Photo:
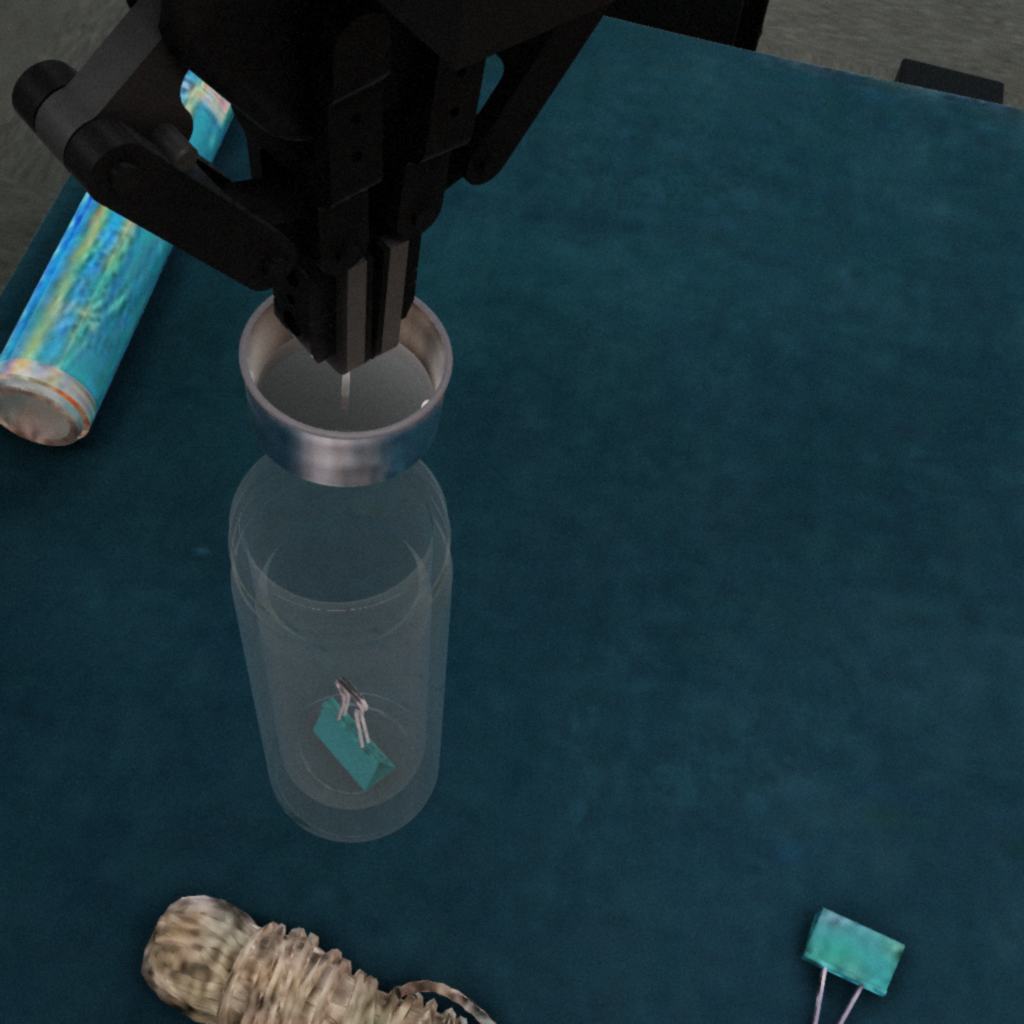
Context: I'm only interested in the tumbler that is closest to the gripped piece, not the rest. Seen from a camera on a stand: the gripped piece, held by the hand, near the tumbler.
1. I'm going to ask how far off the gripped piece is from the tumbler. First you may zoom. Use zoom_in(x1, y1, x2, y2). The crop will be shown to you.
zoom_in(10, 290, 480, 760)
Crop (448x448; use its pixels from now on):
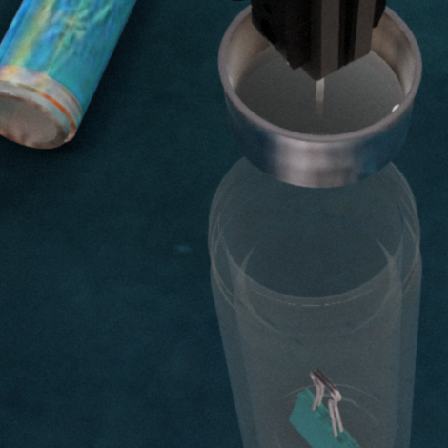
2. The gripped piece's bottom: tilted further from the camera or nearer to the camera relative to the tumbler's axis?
Nearer
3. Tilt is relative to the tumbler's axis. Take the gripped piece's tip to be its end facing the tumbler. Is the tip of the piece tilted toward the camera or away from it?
toward
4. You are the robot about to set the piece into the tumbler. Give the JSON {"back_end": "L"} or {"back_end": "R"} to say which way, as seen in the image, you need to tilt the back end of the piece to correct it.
{"back_end": "L"}
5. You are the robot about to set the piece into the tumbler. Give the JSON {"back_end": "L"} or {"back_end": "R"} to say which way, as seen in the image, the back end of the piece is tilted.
{"back_end": "R"}
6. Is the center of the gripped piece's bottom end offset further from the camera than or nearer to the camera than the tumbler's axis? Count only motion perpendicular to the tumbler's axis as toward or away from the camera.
Nearer
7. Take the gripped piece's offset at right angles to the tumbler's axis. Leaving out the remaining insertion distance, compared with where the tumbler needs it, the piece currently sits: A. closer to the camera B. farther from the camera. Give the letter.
A
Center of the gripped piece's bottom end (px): (319, 113)
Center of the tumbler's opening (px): (313, 216)
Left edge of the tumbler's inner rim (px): (220, 221)
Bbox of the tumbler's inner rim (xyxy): [220, 140, 404, 296]
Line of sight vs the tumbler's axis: 32 degrees
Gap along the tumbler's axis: 54.3 mm
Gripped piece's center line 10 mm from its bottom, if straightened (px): (317, 90)
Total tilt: 4 degrees
